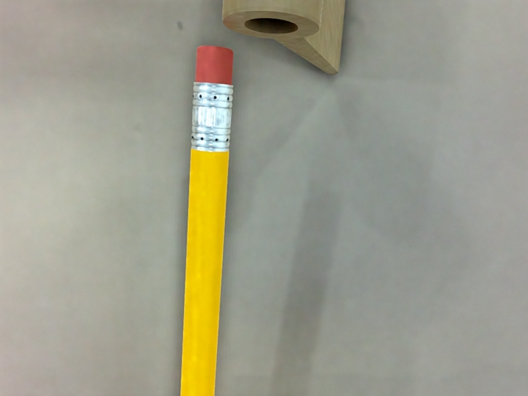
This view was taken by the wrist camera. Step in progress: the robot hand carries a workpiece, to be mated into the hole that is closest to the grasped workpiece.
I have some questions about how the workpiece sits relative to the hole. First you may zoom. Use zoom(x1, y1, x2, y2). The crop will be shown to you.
zoom(130, 0, 350, 220)
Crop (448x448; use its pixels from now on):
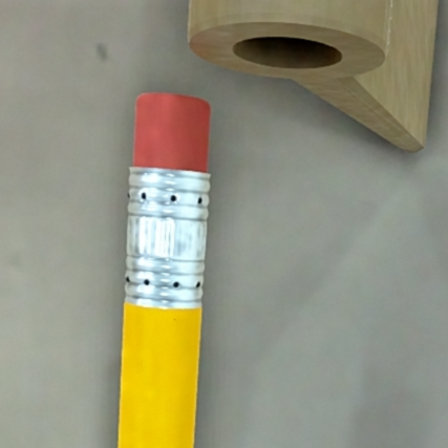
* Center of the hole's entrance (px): (287, 53)
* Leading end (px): (174, 97)
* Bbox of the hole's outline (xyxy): [232, 36, 342, 68]
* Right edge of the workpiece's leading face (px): (211, 101)
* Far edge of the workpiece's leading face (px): (175, 102)
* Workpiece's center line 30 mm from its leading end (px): (157, 424)
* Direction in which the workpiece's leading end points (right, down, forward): [0.08, -0.97, -0.21]
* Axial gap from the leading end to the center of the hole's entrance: 2.5 mm
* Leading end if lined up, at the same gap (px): (285, 85)
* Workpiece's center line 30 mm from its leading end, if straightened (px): (155, 429)
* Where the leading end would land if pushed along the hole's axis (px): (175, 68)
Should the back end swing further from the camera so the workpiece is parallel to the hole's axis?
No
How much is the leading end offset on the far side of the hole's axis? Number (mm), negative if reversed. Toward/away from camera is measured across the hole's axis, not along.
8.0
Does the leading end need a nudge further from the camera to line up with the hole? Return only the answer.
No
